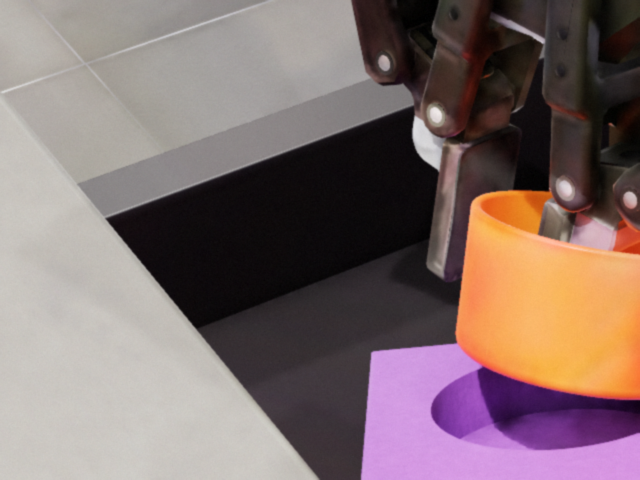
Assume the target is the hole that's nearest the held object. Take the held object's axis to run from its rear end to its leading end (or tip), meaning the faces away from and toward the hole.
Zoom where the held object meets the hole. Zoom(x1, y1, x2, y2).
zoom(280, 120, 640, 480)
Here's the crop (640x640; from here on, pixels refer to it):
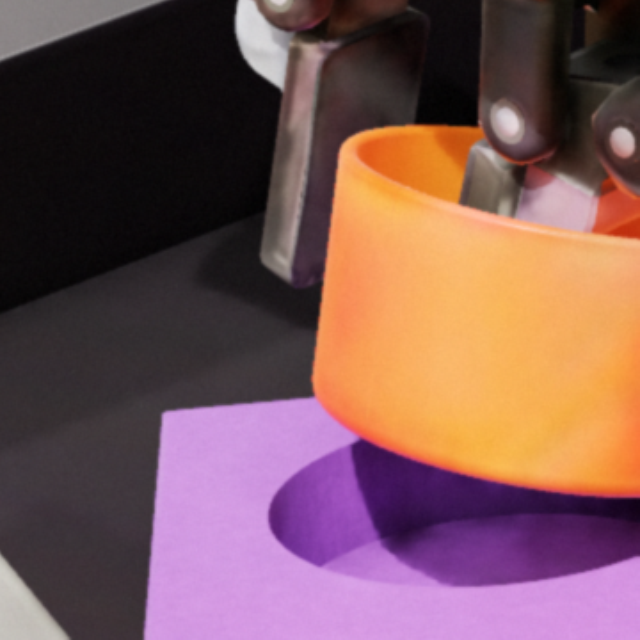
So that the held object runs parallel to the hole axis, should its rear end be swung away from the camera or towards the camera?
towards
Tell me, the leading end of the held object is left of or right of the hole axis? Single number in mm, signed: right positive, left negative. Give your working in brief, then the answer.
Leading end at [523, 434], hole at [494, 495]
Gap along the axis ≈ 7.6 mm
Pushed straight in, it lands at [528, 487]
Its miss has a component of 34.4 px right
Scale that way ≈ 7.63 px/mm
Offset = 34.4 / 7.63 = 4.5 mm
=> 4.5
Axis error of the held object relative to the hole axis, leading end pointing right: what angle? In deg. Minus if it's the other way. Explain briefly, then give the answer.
Leading end at [523, 434]
20 mm back along its center line: [550, 287]
If it were straight, that would be at [510, 291]
The difference has a component of 39.9 px right
At about 7.73 px/mm, that's 39.9 / 7.73 = 5.2 mm
Its rear end leans asin(5.2 / 20) = 15° that way, so its leading end points left
=> -15
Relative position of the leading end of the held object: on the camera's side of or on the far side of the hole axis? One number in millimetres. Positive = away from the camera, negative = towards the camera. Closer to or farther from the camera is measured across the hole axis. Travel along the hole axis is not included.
1.6
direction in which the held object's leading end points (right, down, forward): [-0.15, 0.96, 0.23]
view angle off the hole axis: 68°
